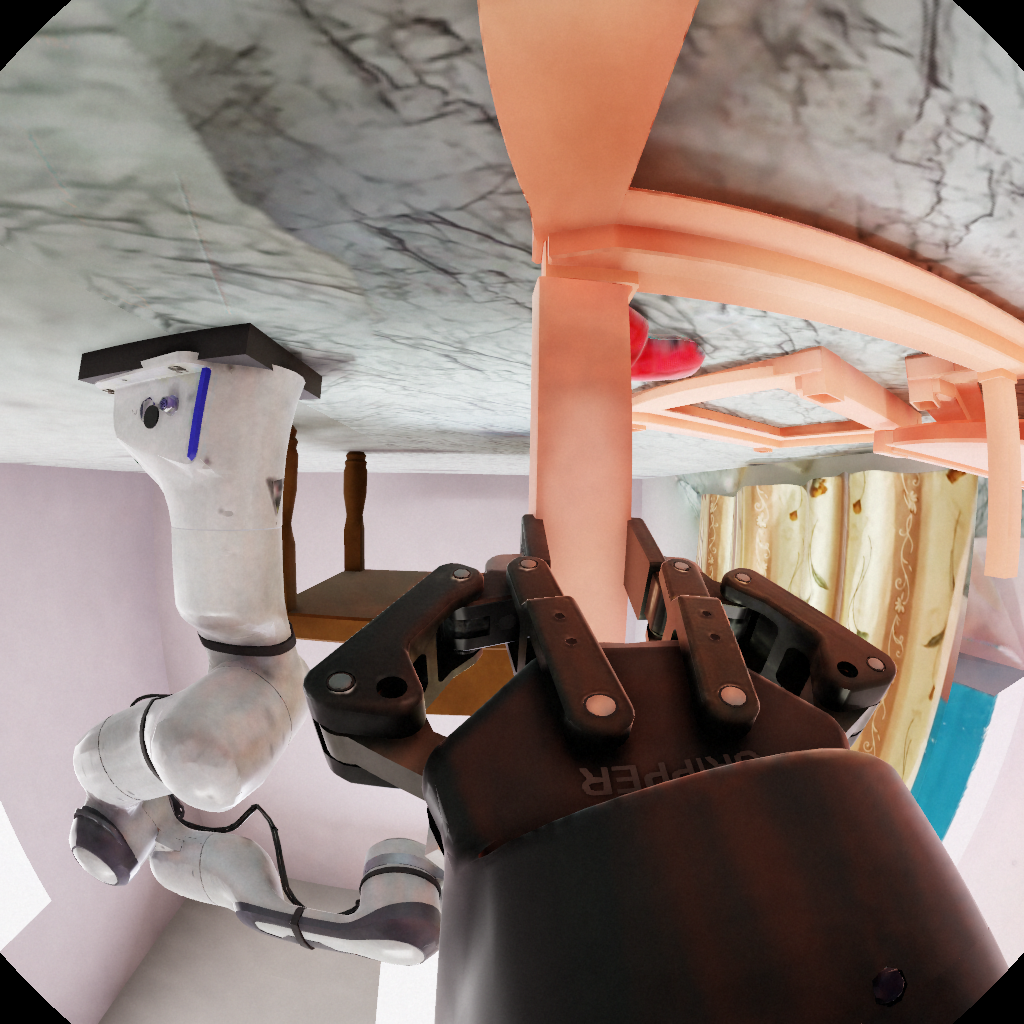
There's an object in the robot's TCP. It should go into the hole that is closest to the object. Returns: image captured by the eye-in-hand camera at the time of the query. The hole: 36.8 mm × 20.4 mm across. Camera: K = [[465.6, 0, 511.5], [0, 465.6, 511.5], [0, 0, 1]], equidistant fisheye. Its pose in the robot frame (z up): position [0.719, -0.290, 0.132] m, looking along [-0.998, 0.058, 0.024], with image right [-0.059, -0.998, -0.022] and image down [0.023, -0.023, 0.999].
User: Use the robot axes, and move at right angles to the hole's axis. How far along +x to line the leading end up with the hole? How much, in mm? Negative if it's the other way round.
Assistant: -13.8
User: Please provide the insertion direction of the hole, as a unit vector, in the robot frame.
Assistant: [0.00, 0.00, -1.00]
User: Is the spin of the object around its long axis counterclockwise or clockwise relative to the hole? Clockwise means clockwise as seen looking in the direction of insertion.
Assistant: Clockwise
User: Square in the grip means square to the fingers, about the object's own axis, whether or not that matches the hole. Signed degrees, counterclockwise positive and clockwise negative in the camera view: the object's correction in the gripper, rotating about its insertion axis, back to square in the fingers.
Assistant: 3°
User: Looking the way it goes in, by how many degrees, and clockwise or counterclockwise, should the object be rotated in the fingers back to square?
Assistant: It should be rotated 3° counterclockwise back to square.
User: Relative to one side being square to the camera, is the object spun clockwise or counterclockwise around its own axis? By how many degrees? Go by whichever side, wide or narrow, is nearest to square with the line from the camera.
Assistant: Clockwise, 13°
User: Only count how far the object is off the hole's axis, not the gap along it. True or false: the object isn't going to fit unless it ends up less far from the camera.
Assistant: False
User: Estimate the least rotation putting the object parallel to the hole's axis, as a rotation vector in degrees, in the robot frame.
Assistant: [0, -1, 0]
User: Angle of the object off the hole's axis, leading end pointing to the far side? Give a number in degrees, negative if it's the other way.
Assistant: 1
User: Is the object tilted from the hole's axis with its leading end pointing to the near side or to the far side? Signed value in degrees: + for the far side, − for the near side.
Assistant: 1
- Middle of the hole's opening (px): (588, 291)
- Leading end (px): (579, 290)
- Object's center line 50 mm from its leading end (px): (580, 409)
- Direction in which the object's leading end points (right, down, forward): [0.02, -1.00, -0.01]
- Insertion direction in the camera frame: [0.02, -1.00, -0.02]
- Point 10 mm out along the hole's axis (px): (589, 311)
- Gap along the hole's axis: 6.7 mm
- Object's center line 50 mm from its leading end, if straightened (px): (580, 409)
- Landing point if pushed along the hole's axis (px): (578, 276)
